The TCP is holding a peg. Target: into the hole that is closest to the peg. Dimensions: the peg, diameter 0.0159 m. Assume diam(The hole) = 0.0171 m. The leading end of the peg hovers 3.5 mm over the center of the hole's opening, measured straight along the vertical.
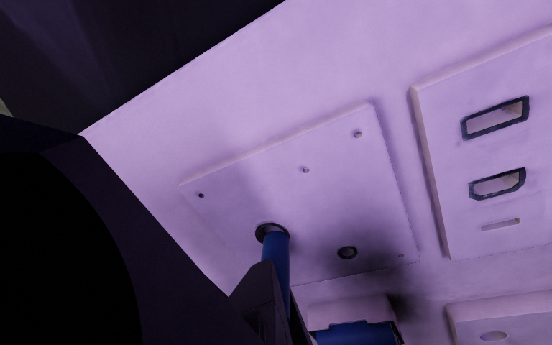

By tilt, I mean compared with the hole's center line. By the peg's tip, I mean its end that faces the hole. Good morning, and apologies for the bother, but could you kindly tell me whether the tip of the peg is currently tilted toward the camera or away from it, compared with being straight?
Away
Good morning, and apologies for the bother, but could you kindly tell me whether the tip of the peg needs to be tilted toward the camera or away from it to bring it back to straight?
Toward
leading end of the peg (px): x=276, y=240
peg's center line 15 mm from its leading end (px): x=275, y=259
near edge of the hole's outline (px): x=273, y=225
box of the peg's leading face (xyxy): [263, 230, 289, 250]
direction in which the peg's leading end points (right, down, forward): [0.05, -0.44, 0.90]
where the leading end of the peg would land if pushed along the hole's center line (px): x=277, y=235
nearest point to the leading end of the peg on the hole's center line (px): x=271, y=239
